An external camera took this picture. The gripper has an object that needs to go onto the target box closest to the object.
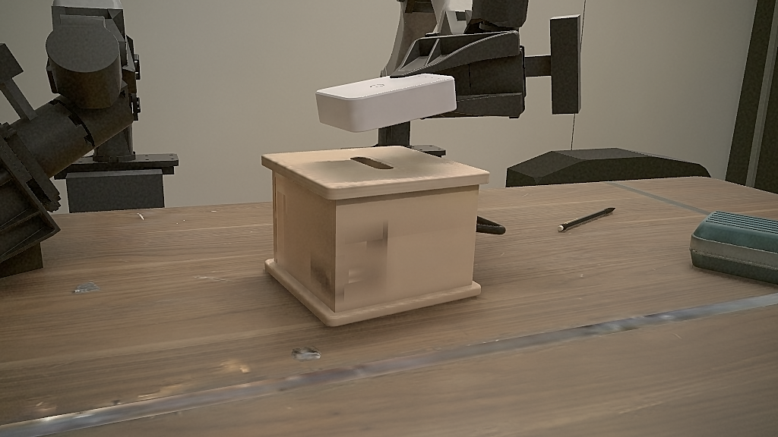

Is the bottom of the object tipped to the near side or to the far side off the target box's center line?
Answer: far side
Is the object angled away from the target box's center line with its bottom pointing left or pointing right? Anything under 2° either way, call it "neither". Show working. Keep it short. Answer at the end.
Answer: Bottom at (387,116)
20 mm back along its center line: (384,93)
If it were straight, that would be at (388,92)
The difference has a component of 3.5 px left
At about 1.19 px/mm, that's 3.5 / 1.19 = 2.9 mm
Its back end leans asin(2.9 / 20) = 8° that way, so its bottom points right
=> right
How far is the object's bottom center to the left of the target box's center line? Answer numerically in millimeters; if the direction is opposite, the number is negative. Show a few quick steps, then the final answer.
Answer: Bottom at (387,116), target box at (371,162)
Gap along the axis ≈ 41.0 mm
Pushed straight on, it lands at (386,163)
Its miss has a component of 15.0 px right
Scale that way ≈ 1.15 px/mm
Offset = 15.0 / 1.15 = 13.0 mm
=> -13.0
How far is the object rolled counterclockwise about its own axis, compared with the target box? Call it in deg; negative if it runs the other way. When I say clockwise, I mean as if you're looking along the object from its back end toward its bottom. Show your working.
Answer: Across its bottom, its midline runs from (334,128) to (435,105)
Matched to the target box, that would run from (335,128) to (435,105)
So it's rolled about 1° clockwise
=> -1
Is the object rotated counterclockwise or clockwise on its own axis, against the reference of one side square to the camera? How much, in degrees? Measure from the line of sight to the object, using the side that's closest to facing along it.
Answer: counterclockwise, 28°
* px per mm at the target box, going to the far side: 0.2
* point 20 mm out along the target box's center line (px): (371,140)
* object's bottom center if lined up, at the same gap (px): (372,115)
